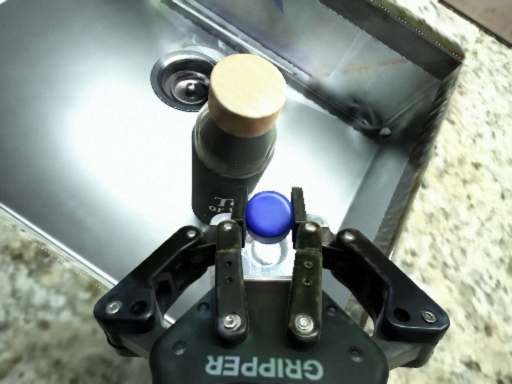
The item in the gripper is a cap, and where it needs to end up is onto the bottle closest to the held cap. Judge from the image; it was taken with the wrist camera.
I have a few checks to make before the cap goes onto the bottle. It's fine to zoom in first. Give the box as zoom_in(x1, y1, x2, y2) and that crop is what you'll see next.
zoom_in(200, 170, 330, 300)
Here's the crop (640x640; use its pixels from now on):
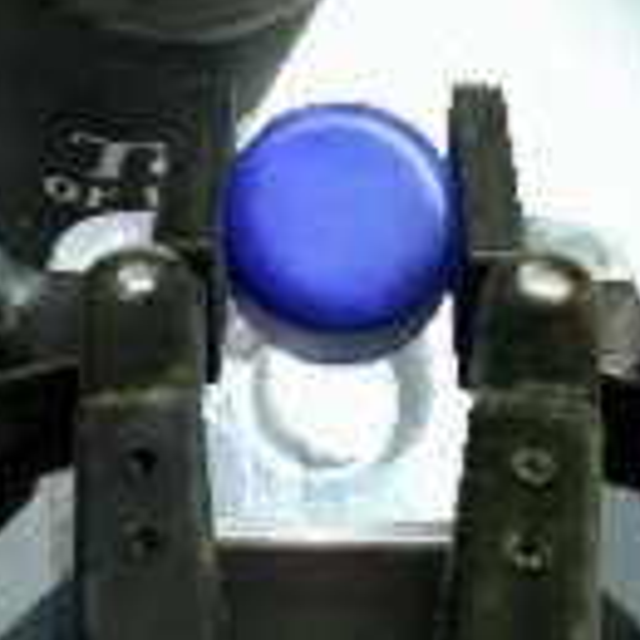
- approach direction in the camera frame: [-0.21, 0.34, 0.92]
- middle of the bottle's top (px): [348, 376]
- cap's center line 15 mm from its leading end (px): [338, 223]
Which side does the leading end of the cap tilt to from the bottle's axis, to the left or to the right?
right
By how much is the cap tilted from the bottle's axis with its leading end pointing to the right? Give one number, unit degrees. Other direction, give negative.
14.2
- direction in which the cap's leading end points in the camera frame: [0.04, 0.36, 0.93]
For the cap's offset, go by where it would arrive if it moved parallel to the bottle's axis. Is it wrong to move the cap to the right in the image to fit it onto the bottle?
No
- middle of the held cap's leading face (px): [338, 254]
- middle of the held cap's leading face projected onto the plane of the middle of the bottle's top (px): [327, 264]
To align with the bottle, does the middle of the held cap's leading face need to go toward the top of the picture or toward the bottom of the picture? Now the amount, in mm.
15 mm down
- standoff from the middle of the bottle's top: 6 mm
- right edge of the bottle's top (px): [437, 379]
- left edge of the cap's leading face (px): [224, 256]
